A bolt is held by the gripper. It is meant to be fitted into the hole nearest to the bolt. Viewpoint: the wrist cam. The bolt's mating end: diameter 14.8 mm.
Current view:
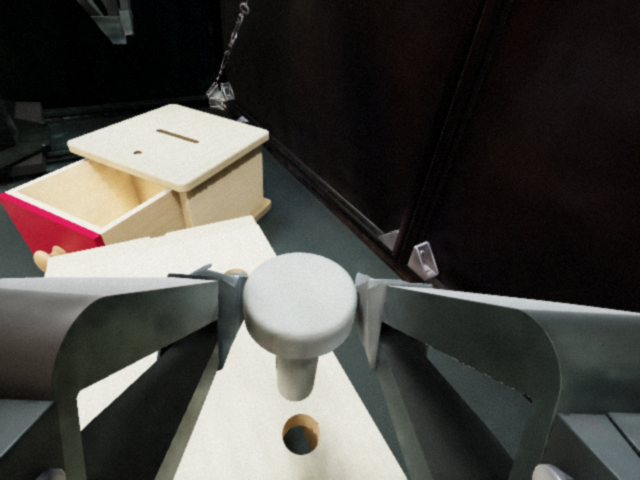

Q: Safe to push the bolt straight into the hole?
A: No. Shift the bolt 5 mm right and 10 mm towards the camera. Then push it straight in.
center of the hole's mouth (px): (301,433)
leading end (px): (295,383)
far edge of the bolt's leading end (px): (297,366)
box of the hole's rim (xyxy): [282, 414, 320, 454]
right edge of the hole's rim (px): (320,435)
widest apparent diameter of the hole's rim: 41 px
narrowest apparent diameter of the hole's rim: 38 px
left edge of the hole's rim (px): (282,431)
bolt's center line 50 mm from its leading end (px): (300,299)
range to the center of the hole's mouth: 16.0 cm
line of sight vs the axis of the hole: 20 deg
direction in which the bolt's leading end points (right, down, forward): [-0.08, 0.77, 0.63]
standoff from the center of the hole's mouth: 21 mm
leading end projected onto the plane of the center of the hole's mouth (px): (293,407)
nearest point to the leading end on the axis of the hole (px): (304,411)
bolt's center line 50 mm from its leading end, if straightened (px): (302,301)
